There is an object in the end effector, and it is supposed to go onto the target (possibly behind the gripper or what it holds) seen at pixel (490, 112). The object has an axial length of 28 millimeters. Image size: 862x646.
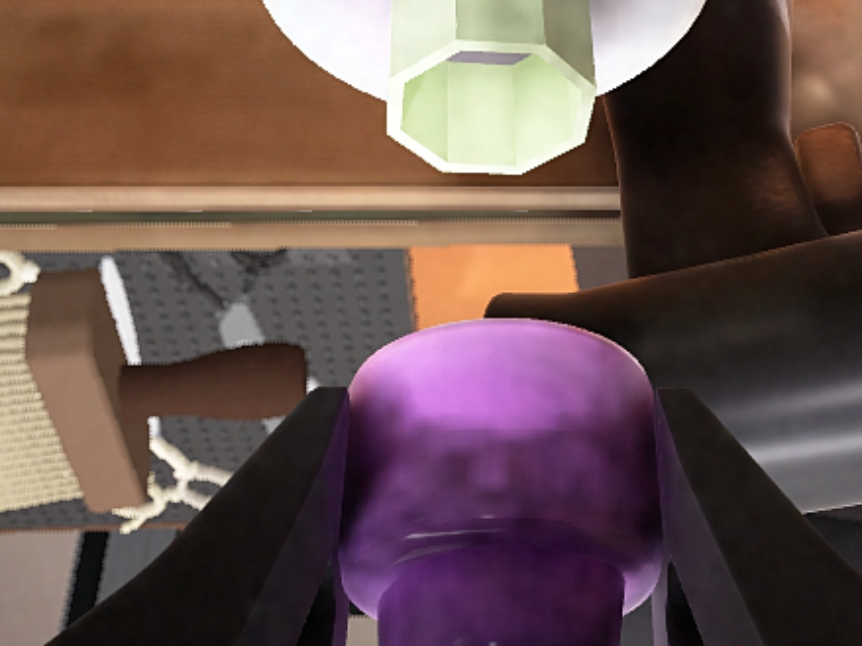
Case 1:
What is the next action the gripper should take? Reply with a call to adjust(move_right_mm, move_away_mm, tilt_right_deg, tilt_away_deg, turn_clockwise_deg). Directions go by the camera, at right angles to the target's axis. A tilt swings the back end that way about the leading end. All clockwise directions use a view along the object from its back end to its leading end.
adjust(-0.5, -2.8, 1, 1, 0)

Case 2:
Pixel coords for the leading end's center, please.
(500, 394)

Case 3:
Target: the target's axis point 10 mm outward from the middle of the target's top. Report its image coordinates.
(491, 190)

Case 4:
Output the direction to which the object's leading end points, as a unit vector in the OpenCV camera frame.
[-0.04, -0.78, 0.62]
